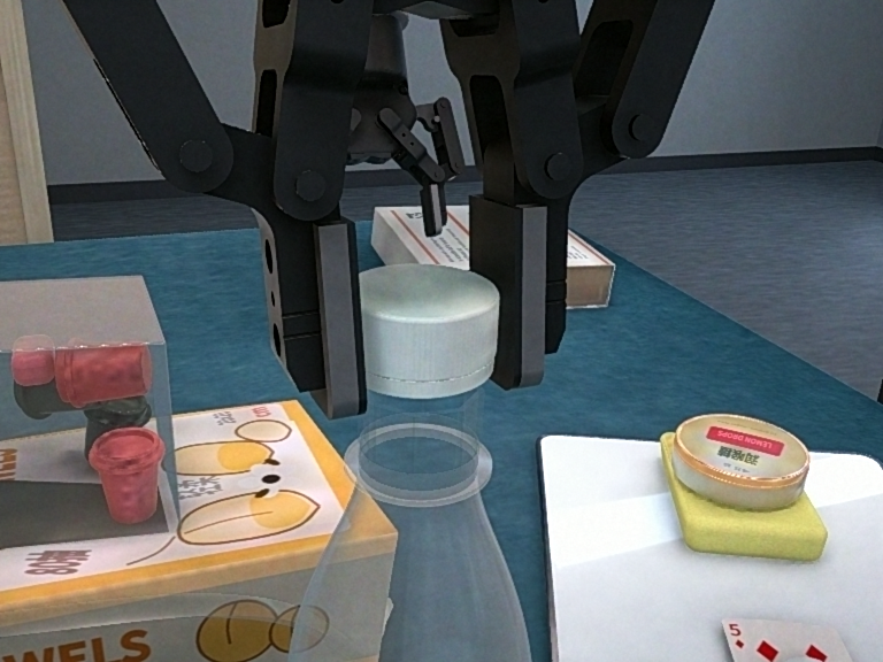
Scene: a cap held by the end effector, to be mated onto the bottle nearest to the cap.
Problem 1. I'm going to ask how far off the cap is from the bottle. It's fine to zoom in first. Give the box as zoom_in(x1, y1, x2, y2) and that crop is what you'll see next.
zoom_in(290, 200, 530, 440)
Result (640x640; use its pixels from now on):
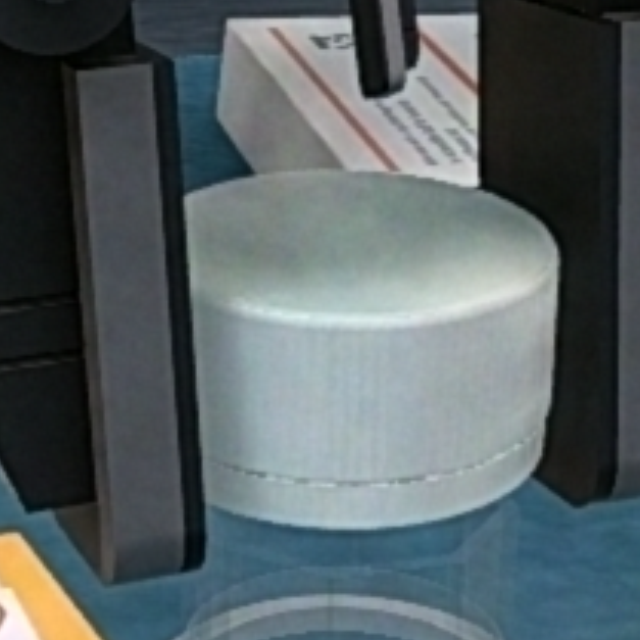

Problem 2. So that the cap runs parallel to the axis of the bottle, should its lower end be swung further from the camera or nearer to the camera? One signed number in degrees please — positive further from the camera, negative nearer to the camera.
-1

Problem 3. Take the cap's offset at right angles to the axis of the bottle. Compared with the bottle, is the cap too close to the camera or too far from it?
Too far

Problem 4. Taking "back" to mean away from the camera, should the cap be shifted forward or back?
forward
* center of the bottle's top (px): (349, 497)
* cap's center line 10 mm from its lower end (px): (345, 317)
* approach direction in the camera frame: [-0.04, 0.92, 0.39]
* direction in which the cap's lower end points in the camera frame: [-0.03, 0.92, 0.40]
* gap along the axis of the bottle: 3.7 mm
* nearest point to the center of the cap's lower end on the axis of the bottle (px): (351, 453)
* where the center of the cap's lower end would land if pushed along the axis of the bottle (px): (341, 480)
